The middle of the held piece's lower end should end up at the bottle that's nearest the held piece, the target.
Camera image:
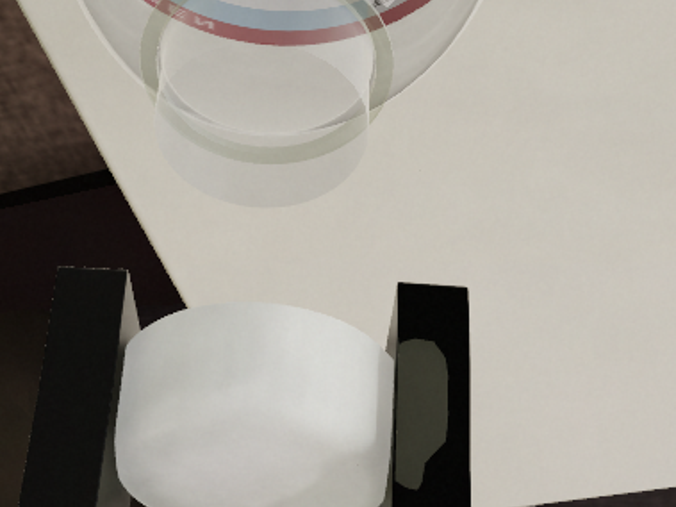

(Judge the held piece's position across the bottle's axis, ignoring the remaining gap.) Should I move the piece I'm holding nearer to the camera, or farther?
I should move it nearer.
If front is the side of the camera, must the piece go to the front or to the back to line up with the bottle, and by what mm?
To the front, 14 mm.
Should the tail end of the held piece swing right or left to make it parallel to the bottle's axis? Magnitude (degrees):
1° right
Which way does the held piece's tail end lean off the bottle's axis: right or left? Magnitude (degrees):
1° left
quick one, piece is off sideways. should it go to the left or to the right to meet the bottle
to the left
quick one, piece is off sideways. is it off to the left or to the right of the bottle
to the right
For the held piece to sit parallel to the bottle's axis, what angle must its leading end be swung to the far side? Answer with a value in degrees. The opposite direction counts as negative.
7
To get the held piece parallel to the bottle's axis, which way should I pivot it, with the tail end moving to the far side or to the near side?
near side
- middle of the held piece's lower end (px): [260, 379]
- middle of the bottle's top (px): [261, 130]
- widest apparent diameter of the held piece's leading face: 282 px
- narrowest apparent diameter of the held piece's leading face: 145 px
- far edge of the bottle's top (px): [256, 208]
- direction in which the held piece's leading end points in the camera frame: [0.07, -0.82, 0.57]
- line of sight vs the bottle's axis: 41°
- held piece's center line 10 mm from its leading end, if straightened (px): [255, 461]
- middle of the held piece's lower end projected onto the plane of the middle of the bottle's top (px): [270, 227]
